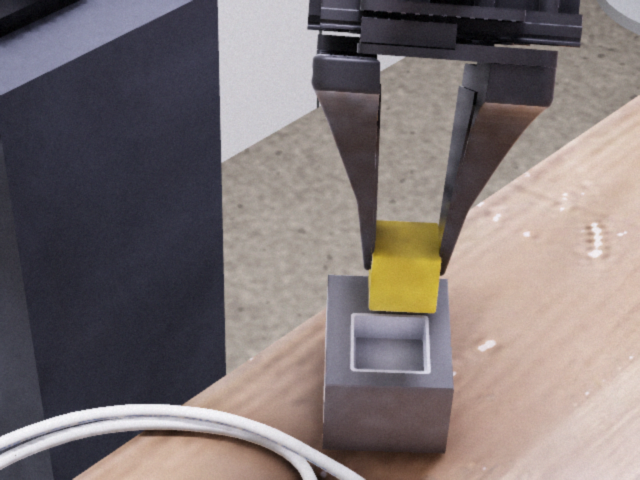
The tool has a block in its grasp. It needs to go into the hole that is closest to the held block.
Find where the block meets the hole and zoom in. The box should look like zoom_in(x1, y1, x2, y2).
zoom_in(290, 170, 490, 370)
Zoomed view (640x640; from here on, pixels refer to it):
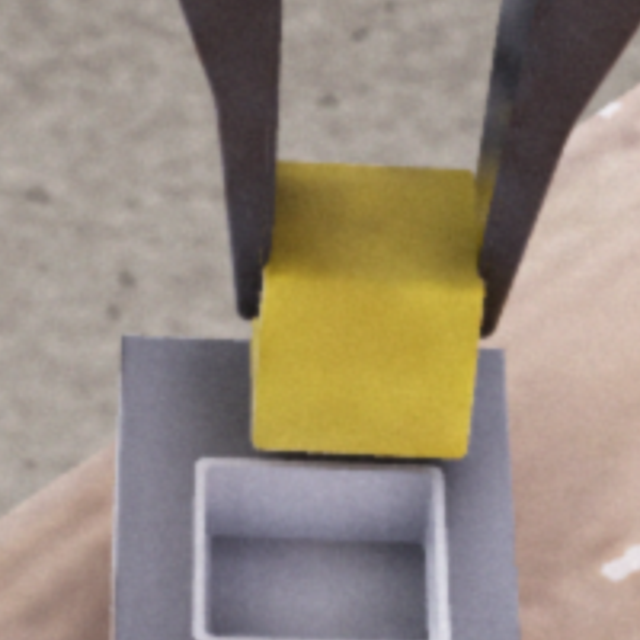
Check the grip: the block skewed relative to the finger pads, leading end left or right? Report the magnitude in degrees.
1° right
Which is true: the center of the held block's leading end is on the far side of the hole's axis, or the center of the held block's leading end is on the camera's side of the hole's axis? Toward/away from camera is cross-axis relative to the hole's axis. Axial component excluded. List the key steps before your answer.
Leading end at [356, 394], hole at [320, 553]
Gap along the axis ≈ 5.2 mm
Pushed straight in, it lands at [353, 424]
Its miss has a component of 131.2 px away from the camera
Scale that way ≈ 6.2 px/mm
Offset = 131.2 / 6.2 = 21.2 mm
Answer: Far side
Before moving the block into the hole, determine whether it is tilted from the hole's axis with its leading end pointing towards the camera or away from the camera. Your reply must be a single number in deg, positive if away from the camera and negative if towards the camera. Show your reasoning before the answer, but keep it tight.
If it were straight, the block would be seen about 45° from end-on
It's seen about 54° from end-on
Its top leans 54 - 45 = 9° away from the camera, so its leading end points towards the camera
Answer: -9
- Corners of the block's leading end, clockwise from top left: [250, 327], [458, 337], [466, 463], [251, 453]
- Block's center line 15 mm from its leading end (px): [366, 290]
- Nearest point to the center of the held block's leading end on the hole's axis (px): [323, 522]
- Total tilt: 9°
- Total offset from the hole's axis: 21.3 mm
